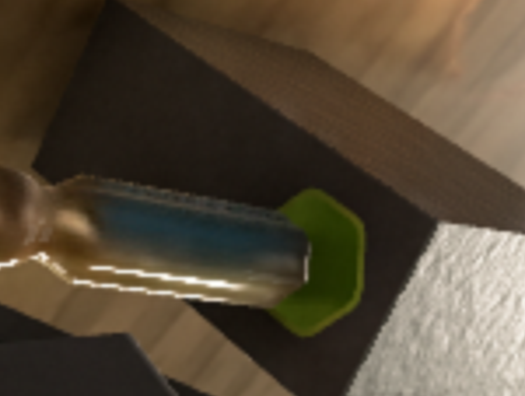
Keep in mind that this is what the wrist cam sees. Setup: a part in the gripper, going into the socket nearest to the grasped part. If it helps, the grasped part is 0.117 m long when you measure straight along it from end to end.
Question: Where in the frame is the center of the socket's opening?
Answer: (308, 262)

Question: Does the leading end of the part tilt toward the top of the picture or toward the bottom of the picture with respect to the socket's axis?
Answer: down

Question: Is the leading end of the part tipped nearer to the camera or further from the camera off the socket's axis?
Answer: nearer

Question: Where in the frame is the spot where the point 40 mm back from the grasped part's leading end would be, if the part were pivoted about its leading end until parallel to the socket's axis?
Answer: (89, 242)

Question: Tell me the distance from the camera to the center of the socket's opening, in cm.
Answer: 20.0 cm

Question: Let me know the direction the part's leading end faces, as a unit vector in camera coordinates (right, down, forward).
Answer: [0.75, 0.14, 0.64]

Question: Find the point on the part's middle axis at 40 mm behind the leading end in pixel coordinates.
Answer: (62, 226)

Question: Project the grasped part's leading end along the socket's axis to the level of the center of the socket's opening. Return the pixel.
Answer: (298, 262)

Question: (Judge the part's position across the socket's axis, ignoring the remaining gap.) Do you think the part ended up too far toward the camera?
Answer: No

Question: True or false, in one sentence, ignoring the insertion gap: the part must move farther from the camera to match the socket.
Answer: False, it must not move farther from the camera.

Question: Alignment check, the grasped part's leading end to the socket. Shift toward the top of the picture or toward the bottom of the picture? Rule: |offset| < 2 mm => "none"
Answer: none

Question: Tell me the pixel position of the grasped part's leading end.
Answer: (289, 261)
